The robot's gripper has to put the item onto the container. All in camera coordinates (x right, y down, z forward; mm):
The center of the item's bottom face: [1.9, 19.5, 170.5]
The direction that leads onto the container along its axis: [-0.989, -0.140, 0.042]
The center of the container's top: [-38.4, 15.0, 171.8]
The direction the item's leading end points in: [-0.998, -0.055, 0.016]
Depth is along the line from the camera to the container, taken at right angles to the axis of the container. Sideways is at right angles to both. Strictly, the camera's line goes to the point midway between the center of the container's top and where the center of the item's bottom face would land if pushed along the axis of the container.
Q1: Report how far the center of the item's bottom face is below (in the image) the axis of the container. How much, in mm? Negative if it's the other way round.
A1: -1
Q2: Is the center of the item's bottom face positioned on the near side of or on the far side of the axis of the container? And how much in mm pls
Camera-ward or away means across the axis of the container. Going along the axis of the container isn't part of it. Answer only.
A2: 0 mm
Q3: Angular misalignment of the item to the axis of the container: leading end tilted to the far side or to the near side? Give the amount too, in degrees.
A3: Near side, 1 degree
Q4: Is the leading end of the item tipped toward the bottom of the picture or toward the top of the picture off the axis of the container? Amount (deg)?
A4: Down, 5 degrees
